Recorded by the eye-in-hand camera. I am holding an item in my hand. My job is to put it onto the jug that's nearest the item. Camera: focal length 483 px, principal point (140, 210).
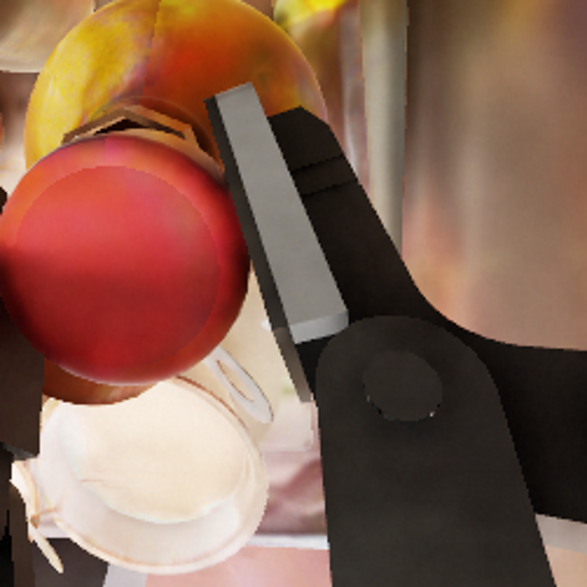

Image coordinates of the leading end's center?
(140, 231)
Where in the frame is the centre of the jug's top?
(124, 192)
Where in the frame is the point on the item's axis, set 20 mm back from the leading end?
(117, 266)
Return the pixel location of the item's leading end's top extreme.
(141, 128)
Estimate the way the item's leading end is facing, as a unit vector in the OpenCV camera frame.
[0.16, -0.19, 0.97]
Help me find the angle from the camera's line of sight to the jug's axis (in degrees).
17°
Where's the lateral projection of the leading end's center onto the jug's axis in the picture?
(119, 197)
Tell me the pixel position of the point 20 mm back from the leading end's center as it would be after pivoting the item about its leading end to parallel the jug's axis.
(114, 272)
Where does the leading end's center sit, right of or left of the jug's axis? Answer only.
Right
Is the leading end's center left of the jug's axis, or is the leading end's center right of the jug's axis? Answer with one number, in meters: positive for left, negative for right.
-0.0037
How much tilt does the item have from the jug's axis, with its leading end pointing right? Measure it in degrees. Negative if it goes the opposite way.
-1
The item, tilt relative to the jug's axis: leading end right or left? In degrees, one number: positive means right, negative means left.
-1
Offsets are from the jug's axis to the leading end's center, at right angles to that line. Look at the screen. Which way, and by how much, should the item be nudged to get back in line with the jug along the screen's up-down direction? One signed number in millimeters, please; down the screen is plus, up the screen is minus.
-6.0 mm
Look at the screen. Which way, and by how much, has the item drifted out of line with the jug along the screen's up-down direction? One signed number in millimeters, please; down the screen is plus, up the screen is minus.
+6.0 mm
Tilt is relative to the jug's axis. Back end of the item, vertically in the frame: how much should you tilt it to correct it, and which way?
3°, down
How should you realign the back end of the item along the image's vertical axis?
Tilt it down
